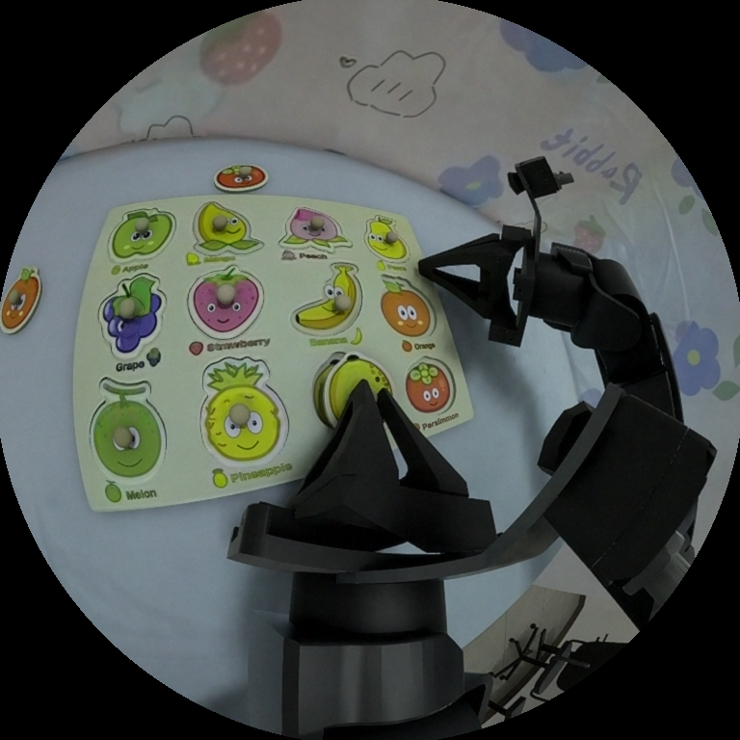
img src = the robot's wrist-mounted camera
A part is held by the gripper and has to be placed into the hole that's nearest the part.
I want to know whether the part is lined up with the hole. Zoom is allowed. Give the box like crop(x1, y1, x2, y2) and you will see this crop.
crop(250, 340, 410, 500)
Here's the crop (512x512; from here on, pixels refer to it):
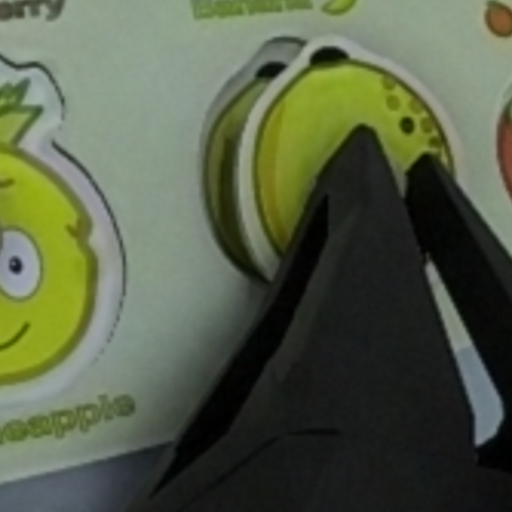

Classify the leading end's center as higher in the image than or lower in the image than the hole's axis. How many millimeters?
5 mm lower

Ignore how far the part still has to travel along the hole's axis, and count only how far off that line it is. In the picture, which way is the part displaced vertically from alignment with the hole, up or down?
Down

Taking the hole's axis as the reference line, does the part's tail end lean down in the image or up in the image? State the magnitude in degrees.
2.8° down

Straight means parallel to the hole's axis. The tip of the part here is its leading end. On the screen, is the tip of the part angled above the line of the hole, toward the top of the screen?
Yes
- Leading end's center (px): [352, 186]
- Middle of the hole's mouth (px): [315, 176]
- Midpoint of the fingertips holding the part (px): [380, 159]
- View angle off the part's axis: 24.6°
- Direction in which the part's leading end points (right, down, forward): [-0.44, 0.20, 0.88]
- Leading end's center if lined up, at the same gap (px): [332, 168]
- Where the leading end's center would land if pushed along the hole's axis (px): [334, 193]
